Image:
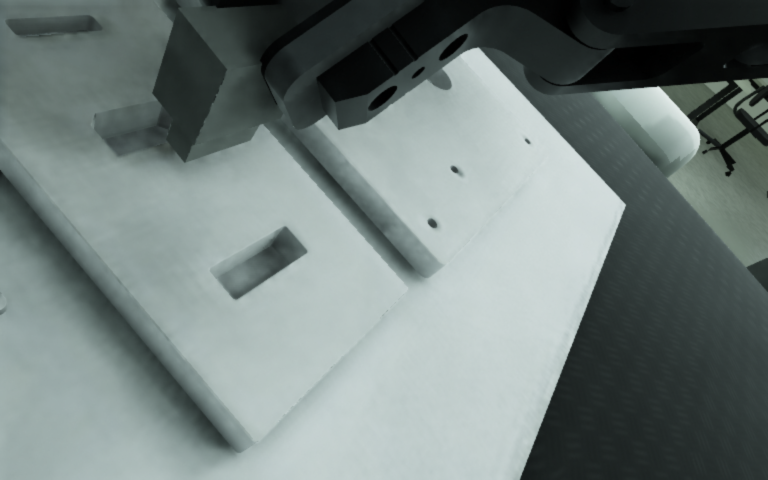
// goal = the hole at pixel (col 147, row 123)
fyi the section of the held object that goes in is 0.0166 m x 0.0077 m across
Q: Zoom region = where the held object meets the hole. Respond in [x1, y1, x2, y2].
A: [70, 0, 420, 350]
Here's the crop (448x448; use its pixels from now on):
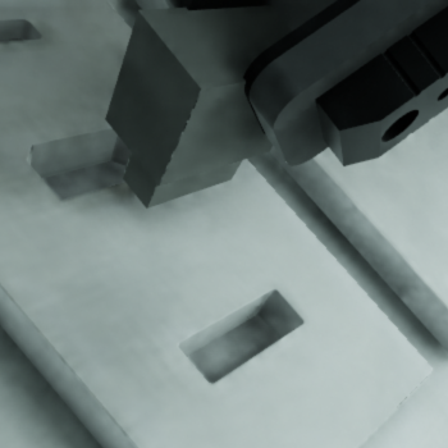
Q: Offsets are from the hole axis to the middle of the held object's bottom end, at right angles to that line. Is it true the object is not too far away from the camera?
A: Yes
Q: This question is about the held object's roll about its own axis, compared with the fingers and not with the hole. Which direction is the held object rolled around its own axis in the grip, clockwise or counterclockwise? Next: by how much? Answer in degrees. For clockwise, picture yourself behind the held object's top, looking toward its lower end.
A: 0°
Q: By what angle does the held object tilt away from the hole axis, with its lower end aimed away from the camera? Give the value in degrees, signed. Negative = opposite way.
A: 3
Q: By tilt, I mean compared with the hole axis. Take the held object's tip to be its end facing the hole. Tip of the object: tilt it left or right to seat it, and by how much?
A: Right by 2°
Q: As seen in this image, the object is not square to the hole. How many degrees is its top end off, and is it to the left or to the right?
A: 2 degrees, to the right
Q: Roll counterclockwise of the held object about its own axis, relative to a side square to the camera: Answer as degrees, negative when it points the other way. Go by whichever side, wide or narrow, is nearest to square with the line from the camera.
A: -36
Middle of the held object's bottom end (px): [176, 174]
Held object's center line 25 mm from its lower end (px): [234, 52]
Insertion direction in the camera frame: [-0.53, 0.52, 0.67]
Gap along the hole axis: 7.0 mm
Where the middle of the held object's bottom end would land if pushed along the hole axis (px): [165, 202]
